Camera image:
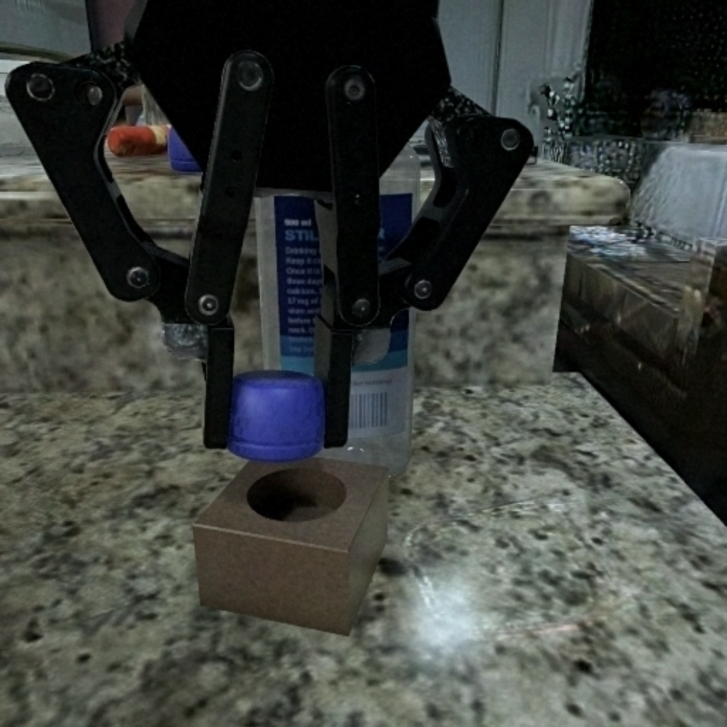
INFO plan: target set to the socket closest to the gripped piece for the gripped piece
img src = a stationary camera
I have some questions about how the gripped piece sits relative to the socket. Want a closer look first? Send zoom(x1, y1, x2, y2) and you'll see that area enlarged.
zoom(140, 350, 410, 620)
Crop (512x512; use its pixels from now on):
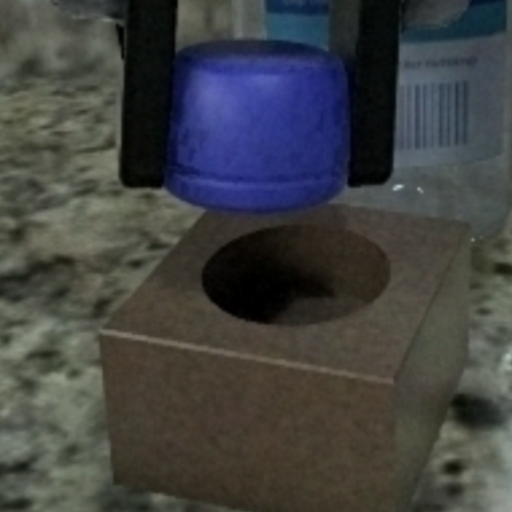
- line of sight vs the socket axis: 58 degrees
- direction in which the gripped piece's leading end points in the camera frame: [-0.07, 0.98, 0.19]
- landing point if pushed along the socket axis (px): (258, 285)
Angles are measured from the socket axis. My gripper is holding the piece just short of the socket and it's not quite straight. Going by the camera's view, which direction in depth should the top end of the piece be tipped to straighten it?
Toward the camera
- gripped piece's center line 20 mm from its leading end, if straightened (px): (248, 76)
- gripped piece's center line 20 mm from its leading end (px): (259, 69)
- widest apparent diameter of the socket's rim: 190 px
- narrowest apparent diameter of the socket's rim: 101 px
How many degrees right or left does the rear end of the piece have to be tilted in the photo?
5° left.
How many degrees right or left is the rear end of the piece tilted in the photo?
5° right.
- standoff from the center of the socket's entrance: 18 mm
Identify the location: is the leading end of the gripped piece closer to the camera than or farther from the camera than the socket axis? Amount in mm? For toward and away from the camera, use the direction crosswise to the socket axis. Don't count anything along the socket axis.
closer, 3 mm
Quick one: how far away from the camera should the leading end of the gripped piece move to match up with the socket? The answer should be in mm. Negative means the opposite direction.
3
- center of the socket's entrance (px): (297, 271)
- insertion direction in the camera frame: [-0.01, 0.93, 0.36]
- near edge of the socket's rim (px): (300, 325)
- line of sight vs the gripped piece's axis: 72 degrees
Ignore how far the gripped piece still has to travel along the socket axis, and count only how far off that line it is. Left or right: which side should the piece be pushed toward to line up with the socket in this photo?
right
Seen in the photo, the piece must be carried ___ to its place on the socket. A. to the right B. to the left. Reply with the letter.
A
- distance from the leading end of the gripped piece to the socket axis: 7 mm
